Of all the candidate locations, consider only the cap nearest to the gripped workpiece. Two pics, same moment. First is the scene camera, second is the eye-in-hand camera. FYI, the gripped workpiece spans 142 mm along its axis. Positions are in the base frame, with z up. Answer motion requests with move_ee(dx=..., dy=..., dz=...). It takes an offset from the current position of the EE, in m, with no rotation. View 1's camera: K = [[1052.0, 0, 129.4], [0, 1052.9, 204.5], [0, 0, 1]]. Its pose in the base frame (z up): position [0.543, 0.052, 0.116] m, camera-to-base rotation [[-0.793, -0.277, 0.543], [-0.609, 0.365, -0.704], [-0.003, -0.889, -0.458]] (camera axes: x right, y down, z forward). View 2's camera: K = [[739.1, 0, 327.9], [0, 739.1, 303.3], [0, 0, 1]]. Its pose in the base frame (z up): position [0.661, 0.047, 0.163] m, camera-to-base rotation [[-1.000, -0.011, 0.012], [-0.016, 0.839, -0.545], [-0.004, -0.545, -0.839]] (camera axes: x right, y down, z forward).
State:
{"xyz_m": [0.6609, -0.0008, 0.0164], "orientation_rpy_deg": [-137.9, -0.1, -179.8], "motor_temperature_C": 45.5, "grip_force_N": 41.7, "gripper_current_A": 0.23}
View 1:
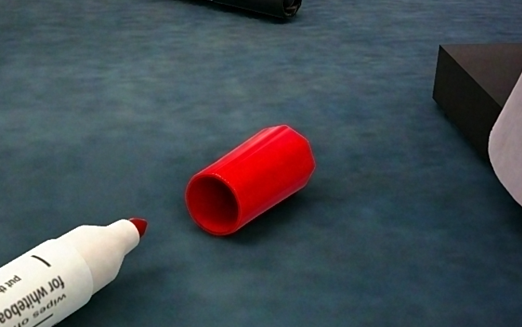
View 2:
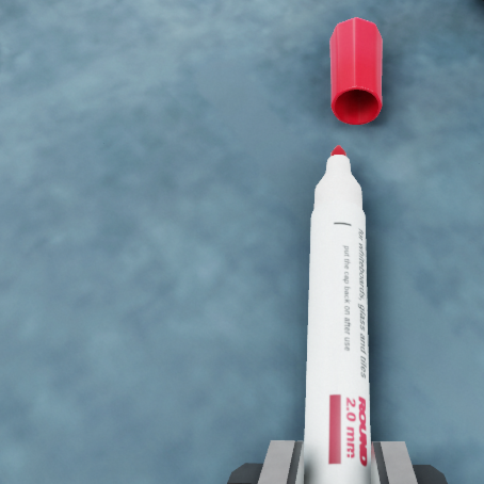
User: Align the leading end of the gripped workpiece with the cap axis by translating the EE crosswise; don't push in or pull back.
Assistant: move_ee(dx=-0.0053, dy=0.0000, dz=-0.0016)
